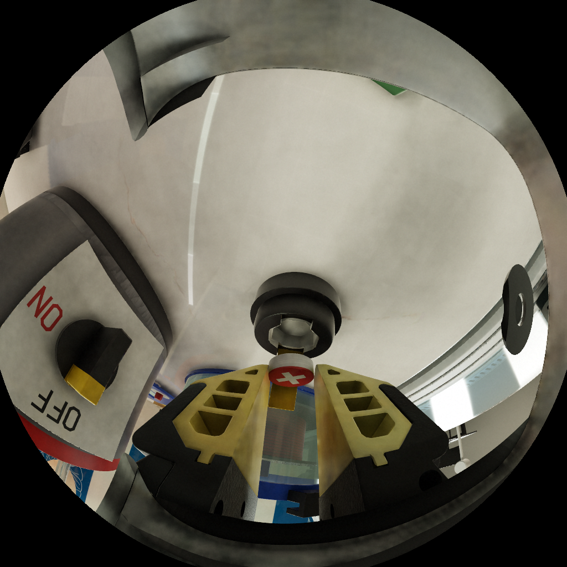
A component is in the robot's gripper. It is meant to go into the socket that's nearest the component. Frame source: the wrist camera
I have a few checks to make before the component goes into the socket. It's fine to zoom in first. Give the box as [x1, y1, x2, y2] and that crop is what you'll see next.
[230, 290, 330, 390]
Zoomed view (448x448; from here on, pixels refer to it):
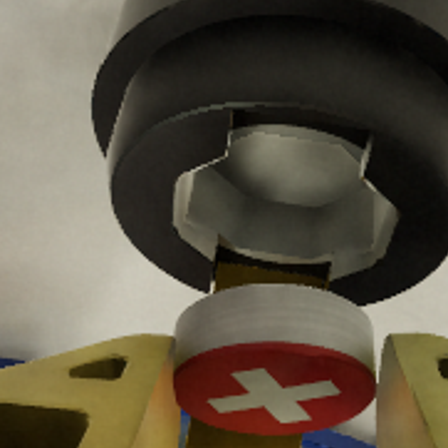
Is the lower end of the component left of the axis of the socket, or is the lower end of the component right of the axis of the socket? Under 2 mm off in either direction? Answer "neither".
neither
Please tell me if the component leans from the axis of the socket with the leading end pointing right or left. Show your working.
Leading end at [273, 333]
10 mm back along its center line: [272, 414]
If it were straight, that would be at [262, 413]
The difference has a component of 10.0 px right
At about 9.56 px/mm, that's 10.0 / 9.56 = 1.0 mm
Its rear end leans asin(1.0 / 10) = 6° that way, so its leading end points left
=> Left
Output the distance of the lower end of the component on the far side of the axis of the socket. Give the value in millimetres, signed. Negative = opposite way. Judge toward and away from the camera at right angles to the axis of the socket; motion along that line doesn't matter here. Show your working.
Leading end at [273, 333], socket at [283, 215]
Gap along the axis ≈ 12.9 mm
Pushed straight in, it lands at [286, 239]
Its miss has a component of 24.1 px away from the camera
Scale that way ≈ 4.93 px/mm
Offset = 24.1 / 4.93 = 4.9 mm
=> 4.9
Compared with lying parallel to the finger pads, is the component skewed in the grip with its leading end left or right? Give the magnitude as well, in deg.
0°
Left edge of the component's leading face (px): [174, 328]
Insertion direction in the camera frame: [0.14, -0.61, 0.78]
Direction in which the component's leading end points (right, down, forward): [0.03, -0.62, 0.78]
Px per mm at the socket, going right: 8.7
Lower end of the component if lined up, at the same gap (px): [270, 310]
